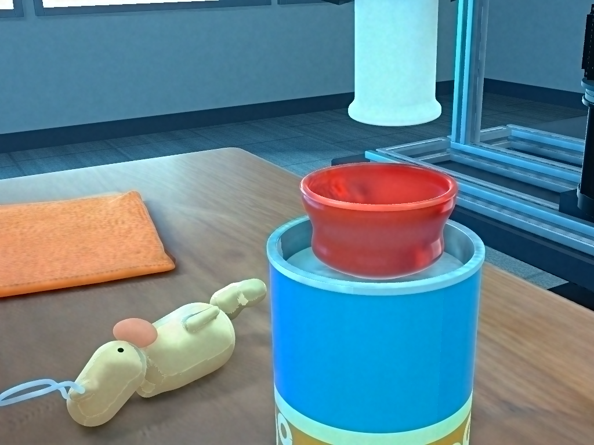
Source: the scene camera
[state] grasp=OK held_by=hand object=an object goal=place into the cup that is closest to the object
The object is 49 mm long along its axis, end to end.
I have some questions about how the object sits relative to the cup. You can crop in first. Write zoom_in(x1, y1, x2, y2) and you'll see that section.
zoom_in(210, 0, 550, 340)
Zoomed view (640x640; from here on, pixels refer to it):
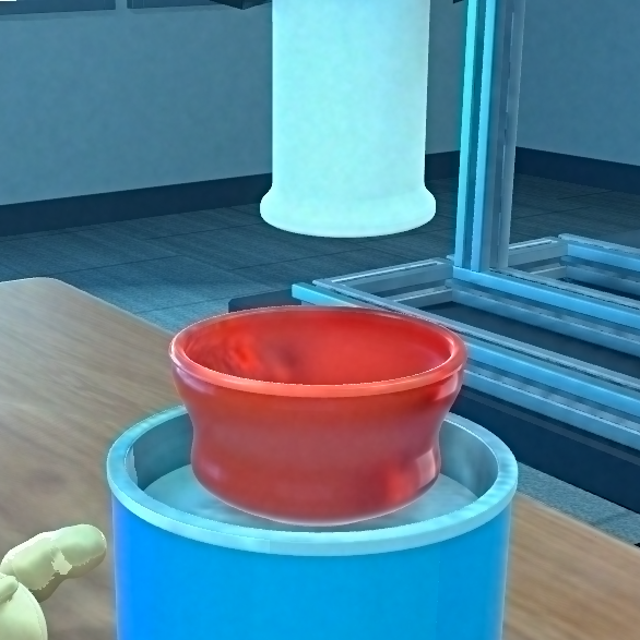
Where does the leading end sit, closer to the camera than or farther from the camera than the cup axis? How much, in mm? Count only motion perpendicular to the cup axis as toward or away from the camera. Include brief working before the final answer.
Leading end at (347, 213), cup at (316, 341)
Gap along the axis ≈ 17.1 mm
Pushed straight in, it lands at (344, 311)
Its miss has a component of 30.8 px farther from the camera
Scale that way ≈ 1.63 px/mm
Offset = 30.8 / 1.63 = 18.9 mm
So: 18.9 mm farther
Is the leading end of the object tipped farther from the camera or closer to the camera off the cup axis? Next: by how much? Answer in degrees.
4° farther
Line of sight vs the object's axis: 75°
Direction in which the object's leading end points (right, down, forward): [0.04, 0.91, 0.41]
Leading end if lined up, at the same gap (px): (318, 237)
